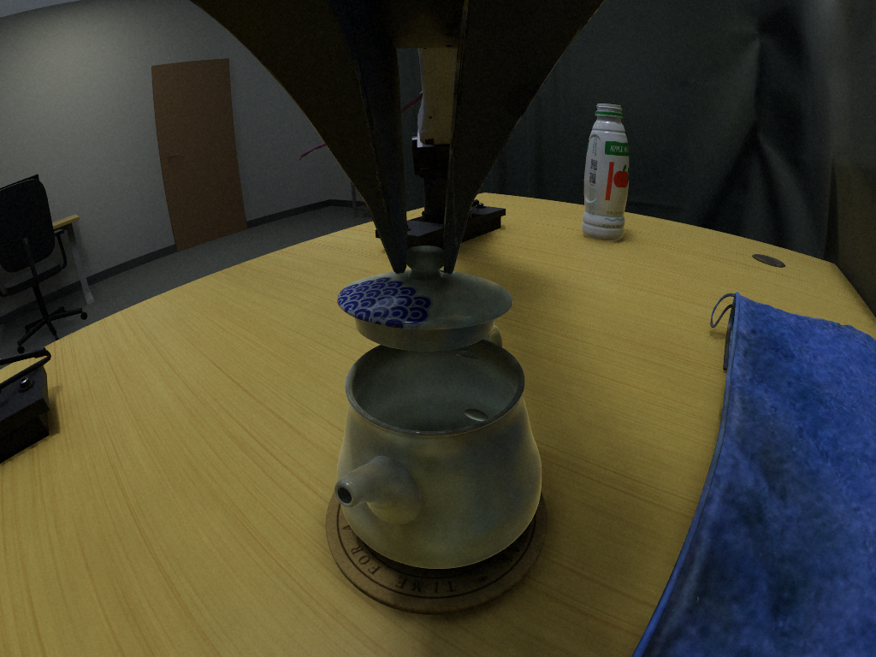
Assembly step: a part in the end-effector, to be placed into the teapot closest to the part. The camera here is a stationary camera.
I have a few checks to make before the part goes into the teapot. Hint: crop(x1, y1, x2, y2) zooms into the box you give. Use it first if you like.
crop(260, 240, 550, 530)
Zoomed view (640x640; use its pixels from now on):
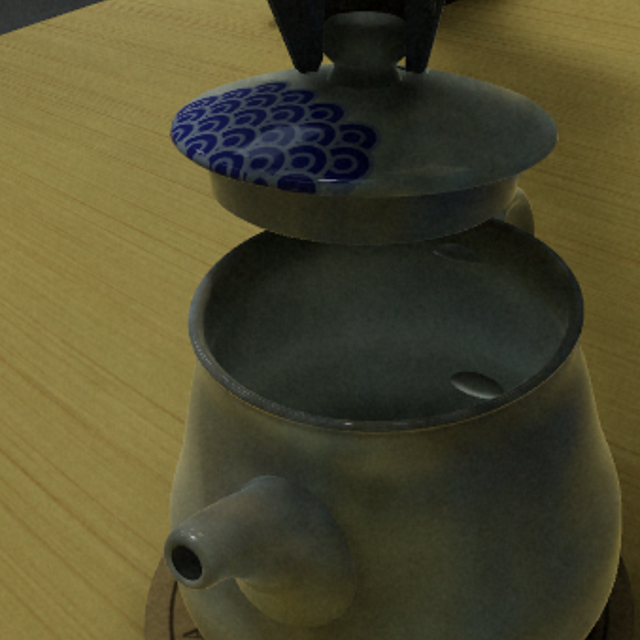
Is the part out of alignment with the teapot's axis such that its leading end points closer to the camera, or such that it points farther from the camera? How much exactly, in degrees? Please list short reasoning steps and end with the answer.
Leading end at [363, 182]
20 mm back along its center line: [364, 66]
If it were straight, that would be at [357, 70]
The difference has a component of 3.7 px farther from the camera
At about 2.07 px/mm, that's 3.7 / 2.07 = 1.8 mm
Its tail end leans asin(1.8 / 20) = 5° that way, so its leading end points closer to the camera
Final answer: Closer, 5 deg
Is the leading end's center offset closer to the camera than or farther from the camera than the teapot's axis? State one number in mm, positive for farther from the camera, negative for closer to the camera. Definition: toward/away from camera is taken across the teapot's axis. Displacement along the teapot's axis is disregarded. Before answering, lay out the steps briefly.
Leading end at [363, 182], teapot at [385, 294]
Gap along the axis ≈ 10.7 mm
Pushed straight in, it lands at [366, 237]
Its miss has a component of 58.3 px farther from the camera
Scale that way ≈ 3.19 px/mm
Offset = 58.3 / 3.19 = 18.3 mm
Final answer: 18.3
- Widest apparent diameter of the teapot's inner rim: 370 px
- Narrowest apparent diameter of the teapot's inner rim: 210 px
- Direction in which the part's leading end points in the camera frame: [-0.02, 0.93, 0.38]
